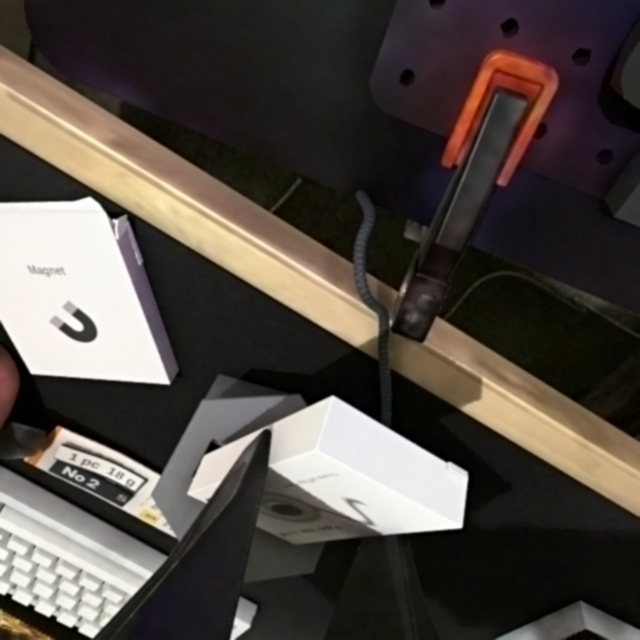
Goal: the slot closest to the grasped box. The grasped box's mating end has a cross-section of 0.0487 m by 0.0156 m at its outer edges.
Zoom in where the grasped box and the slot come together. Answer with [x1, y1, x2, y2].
[80, 300, 420, 640]
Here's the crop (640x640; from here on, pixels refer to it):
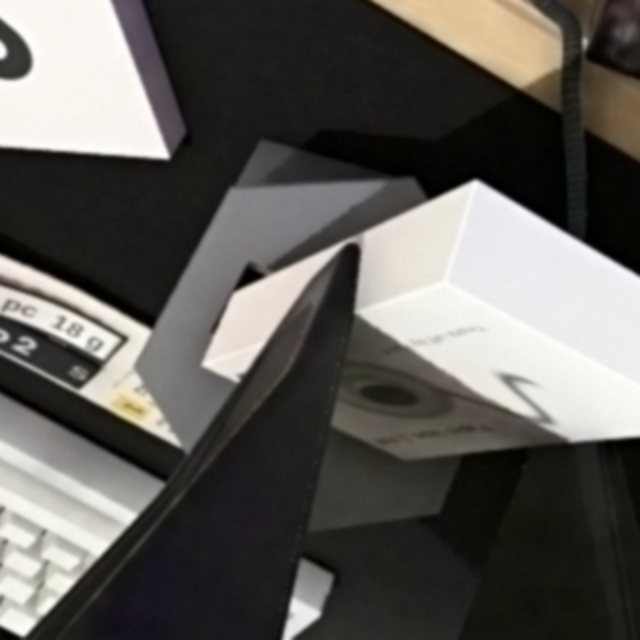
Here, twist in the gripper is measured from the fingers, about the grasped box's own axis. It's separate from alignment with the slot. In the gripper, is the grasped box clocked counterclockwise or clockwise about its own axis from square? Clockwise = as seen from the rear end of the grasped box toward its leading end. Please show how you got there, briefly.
Across its leading end, its midline runs from [306, 416] to [332, 342]
Square in the fingers, that would run from [305, 415] to [334, 343]
So it's rolled about 2° counterclockwise
Answer: counterclockwise
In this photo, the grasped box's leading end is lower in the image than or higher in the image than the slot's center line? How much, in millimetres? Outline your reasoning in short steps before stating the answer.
Leading end at [320, 378], slot at [333, 347]
Gap along the axis ≈ 7.4 mm
Pushed straight in, it lands at [315, 376]
Its miss has a component of 29.2 px down in the image
Scale that way ≈ 4.94 px/mm
Offset = 29.2 / 4.94 = 5.9 mm
Answer: 5.9 mm lower
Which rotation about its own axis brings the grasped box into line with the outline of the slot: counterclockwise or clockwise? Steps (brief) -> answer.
Across its leading end, its midline runs from [306, 416] to [332, 342]
Matched to the slot, that would run from [305, 415] to [333, 343]
So it's rolled about 2° counterclockwise
Answer: clockwise
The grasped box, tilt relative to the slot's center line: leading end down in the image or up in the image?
down
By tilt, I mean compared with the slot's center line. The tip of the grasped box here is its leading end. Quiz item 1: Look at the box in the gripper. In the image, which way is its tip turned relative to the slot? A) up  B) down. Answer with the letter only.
B
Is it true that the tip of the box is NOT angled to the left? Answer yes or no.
no
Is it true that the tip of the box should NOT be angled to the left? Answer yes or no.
yes
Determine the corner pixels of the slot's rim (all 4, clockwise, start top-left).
[248, 260], [450, 360], [419, 434], [210, 332]
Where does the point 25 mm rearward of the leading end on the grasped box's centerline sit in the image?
[380, 362]
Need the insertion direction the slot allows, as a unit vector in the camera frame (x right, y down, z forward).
[-0.25, 0.27, 0.93]
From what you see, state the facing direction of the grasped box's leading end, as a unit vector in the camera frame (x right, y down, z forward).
[-0.55, 0.38, 0.75]
